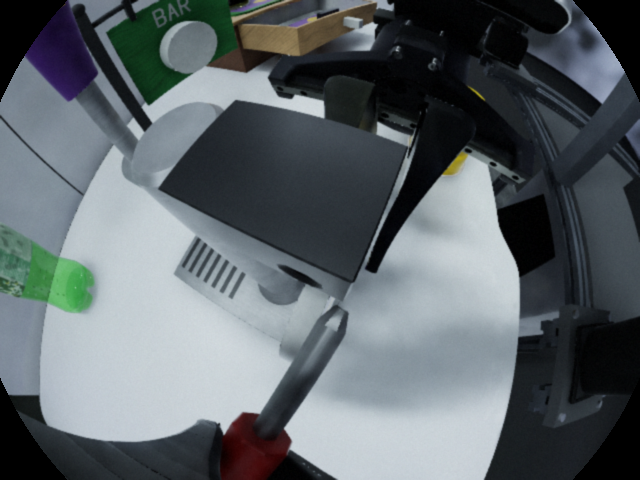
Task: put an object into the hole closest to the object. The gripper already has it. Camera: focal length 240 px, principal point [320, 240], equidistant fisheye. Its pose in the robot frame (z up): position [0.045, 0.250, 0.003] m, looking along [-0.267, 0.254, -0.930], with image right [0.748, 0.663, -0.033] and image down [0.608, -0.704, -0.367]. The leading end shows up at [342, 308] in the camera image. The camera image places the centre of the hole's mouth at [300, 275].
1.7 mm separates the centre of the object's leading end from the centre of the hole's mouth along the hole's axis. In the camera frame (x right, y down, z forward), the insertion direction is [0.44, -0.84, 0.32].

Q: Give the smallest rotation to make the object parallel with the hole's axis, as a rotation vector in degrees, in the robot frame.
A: [-11, -3, 4]
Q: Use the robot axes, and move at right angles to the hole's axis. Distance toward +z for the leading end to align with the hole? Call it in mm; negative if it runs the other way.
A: 5
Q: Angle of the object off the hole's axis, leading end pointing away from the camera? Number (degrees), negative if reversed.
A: -12
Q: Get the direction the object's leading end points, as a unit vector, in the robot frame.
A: [-0.20, 0.96, 0.20]
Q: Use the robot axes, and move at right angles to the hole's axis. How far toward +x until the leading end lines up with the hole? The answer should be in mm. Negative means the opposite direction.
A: -9
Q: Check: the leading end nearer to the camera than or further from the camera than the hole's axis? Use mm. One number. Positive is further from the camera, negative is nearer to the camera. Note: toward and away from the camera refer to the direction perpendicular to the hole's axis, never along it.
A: 4
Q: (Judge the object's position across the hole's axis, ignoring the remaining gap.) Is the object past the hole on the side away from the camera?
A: Yes
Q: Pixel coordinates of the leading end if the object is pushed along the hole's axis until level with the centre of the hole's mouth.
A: [345, 300]
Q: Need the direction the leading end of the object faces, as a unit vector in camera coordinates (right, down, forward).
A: [0.48, -0.87, 0.11]
